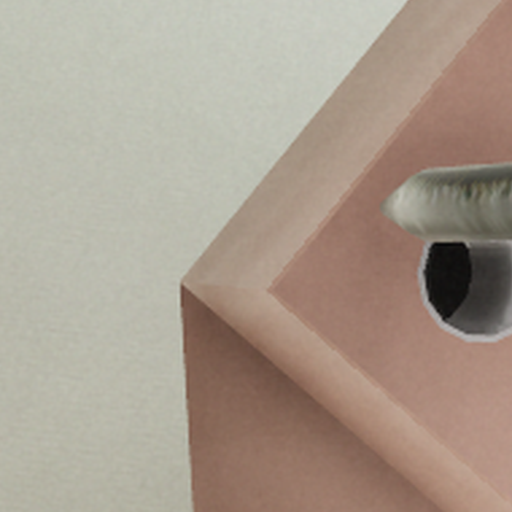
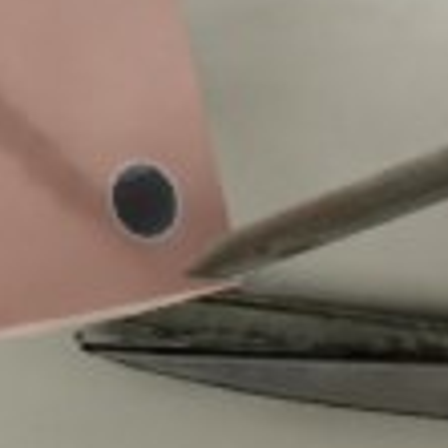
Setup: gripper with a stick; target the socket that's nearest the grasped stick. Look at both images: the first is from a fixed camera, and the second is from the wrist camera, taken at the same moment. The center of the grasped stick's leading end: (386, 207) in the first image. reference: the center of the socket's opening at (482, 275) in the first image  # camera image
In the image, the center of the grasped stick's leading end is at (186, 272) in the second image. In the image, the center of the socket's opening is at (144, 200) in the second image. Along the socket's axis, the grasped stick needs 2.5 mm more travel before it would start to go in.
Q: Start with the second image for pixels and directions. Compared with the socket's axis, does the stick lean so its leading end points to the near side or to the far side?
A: Far side
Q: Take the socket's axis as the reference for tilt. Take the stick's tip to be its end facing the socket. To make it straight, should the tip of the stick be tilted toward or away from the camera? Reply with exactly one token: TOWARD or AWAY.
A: TOWARD
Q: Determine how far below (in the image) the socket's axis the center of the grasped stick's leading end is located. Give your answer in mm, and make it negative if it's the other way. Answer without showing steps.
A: 8.6
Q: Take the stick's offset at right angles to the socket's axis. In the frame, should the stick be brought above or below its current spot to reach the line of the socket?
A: Above
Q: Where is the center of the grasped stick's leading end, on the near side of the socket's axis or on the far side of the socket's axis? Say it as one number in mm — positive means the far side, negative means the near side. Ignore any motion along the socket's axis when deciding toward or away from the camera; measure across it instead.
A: 0.2
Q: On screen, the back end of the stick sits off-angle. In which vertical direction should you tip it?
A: Down
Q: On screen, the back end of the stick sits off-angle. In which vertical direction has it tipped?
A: Up
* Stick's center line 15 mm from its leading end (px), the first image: (470, 203)
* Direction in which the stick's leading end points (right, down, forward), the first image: [-0.30, -0.11, 0.95]
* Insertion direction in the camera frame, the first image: [-0.25, -0.13, 0.96]
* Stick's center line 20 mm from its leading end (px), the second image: (282, 235)
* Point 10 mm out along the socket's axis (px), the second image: (193, 182)
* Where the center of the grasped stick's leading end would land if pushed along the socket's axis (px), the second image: (174, 276)
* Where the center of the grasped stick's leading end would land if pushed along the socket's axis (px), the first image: (375, 207)
